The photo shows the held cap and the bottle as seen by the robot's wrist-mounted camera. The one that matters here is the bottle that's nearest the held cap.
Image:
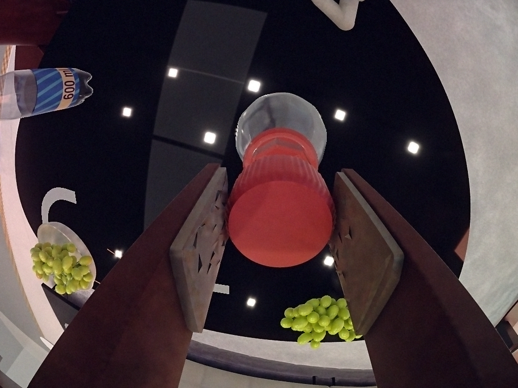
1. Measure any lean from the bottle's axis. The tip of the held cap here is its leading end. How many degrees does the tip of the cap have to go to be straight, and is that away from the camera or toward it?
3°, away from the camera

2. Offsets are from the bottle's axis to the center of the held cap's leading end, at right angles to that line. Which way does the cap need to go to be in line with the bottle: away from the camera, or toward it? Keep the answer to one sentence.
It needs to go toward the camera.

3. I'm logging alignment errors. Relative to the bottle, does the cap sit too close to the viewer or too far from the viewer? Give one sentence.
It sits too far from the viewer.
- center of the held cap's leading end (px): [279, 200]
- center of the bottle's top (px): [280, 178]
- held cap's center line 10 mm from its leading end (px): [280, 217]
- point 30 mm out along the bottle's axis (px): [278, 220]
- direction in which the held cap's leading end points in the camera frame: [0.07, -0.44, 0.90]
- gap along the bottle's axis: 12.0 mm
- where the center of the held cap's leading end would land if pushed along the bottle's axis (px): [280, 186]
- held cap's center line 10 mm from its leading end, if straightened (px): [279, 215]
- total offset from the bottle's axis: 3.1 mm
